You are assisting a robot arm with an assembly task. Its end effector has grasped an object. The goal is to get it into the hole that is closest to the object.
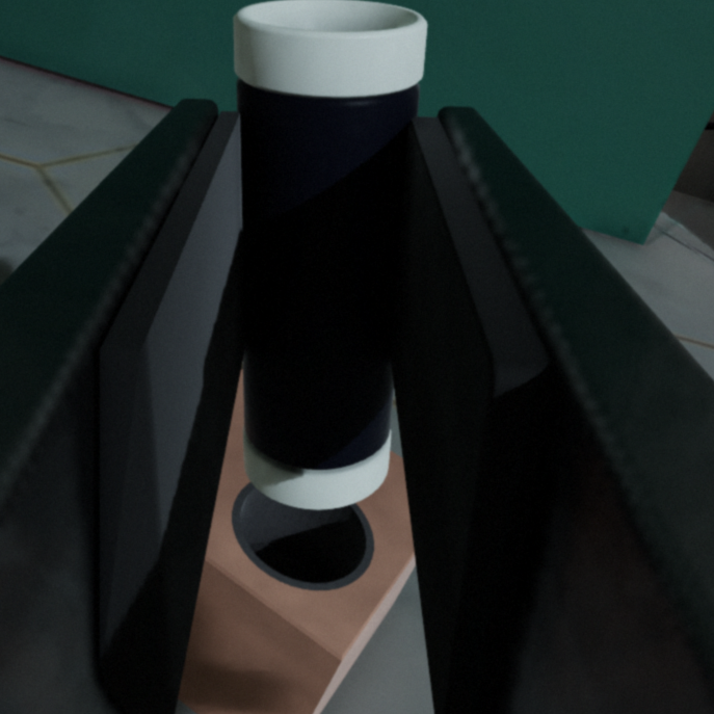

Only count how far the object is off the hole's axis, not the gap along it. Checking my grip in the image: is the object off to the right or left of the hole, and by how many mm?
Left, 2 mm
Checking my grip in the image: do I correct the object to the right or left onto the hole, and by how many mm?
Right, 2 mm
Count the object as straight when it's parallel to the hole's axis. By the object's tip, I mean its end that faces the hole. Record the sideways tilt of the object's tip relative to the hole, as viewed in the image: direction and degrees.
Right, 16°
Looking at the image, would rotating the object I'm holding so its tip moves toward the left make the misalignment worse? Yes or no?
No
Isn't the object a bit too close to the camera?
Yes
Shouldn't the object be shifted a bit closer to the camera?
No
